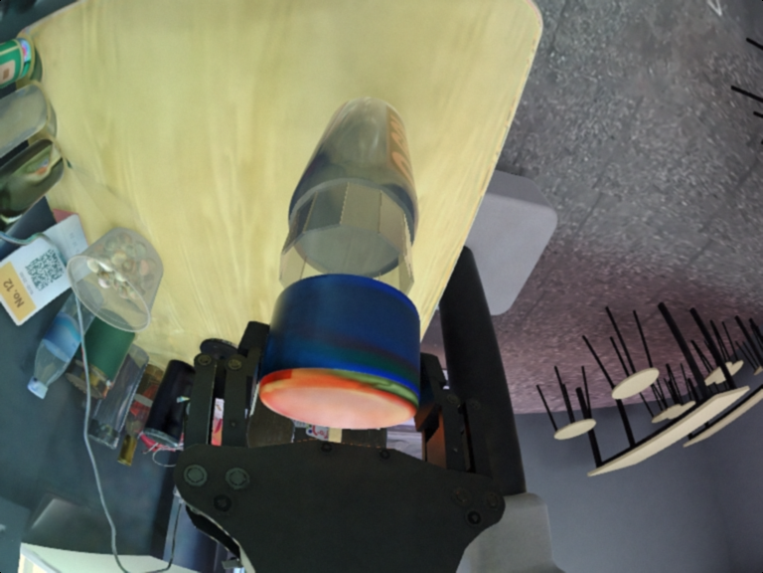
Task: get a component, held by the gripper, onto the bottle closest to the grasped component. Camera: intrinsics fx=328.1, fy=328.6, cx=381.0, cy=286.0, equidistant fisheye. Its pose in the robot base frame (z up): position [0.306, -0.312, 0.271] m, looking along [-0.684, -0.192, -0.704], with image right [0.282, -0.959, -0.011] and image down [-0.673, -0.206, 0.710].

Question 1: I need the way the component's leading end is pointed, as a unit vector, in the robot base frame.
[0.12, 0.01, -0.99]

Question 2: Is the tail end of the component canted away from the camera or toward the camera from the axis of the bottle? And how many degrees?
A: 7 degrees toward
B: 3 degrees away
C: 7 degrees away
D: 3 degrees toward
C

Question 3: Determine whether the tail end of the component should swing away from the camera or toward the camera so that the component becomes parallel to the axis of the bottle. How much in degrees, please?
Toward, 7 degrees

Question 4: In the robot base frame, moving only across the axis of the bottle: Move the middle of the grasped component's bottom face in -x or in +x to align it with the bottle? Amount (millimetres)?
+x, 15.7 mm

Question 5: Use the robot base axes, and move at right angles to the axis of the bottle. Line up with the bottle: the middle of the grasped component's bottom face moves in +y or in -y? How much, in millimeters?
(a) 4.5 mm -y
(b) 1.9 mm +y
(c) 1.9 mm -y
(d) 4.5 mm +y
d

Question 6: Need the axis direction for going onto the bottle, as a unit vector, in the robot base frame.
[0.00, 0.00, -1.00]

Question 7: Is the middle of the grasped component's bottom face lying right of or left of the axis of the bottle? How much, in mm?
Right, 2.4 mm

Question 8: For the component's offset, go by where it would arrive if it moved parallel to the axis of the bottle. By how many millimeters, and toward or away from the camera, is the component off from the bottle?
16.2 mm away from the camera.
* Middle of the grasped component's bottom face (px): x=346, y=320
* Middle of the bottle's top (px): x=345, y=281
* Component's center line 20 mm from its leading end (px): x=342, y=362
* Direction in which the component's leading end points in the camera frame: [0.03, -0.79, 0.61]
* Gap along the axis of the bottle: 7.3 mm
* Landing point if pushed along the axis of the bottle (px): x=347, y=307
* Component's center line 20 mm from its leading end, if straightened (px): x=342, y=359
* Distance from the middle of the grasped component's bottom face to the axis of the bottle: 16.3 mm
